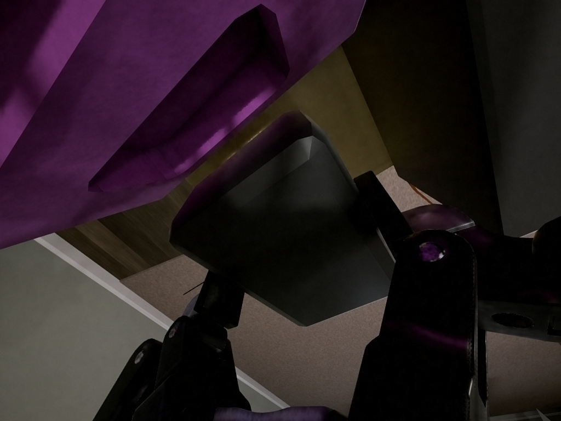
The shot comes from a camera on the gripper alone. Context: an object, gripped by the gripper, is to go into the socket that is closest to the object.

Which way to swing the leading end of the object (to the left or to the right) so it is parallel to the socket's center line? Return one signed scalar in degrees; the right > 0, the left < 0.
8
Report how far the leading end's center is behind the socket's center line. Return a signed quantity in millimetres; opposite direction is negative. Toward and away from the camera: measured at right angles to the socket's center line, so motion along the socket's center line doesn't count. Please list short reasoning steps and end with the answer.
Leading end at [230, 164], socket at [201, 127]
Gap along the axis ≈ 14.8 mm
Pushed straight in, it lands at [207, 133]
Its miss has a component of 8.1 px away from the viewer
Scale that way ≈ 1.12 px/mm
Offset = 8.1 / 1.12 = 7.2 mm
So: 7.2
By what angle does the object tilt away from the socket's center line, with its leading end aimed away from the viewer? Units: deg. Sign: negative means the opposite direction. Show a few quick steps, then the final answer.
If it were straight, the object would be seen about 80° from end-on
It's seen about 100° from end-on
Its tail end leans 100 - 80 = 20° away from the viewer, so its leading end points toward the viewer
So: -20
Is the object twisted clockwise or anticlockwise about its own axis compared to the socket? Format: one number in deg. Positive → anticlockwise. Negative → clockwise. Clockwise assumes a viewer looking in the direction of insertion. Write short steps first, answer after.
Across its leading end, its midline runs from [180, 205] to [295, 112]
Matched to the socket, that would run from [180, 205] to [294, 112]
So it's rolled about 1° anticlockwise
So: 1
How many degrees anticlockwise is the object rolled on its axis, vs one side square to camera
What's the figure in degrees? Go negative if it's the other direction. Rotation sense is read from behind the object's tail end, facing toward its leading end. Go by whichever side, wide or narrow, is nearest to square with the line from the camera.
22
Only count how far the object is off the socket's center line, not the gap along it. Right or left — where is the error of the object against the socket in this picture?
Right
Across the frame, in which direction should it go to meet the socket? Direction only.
left
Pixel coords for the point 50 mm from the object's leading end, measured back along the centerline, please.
[297, 235]
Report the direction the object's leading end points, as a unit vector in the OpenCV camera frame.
[-0.59, -0.64, -0.49]
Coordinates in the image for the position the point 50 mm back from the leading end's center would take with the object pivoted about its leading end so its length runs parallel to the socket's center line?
[299, 258]
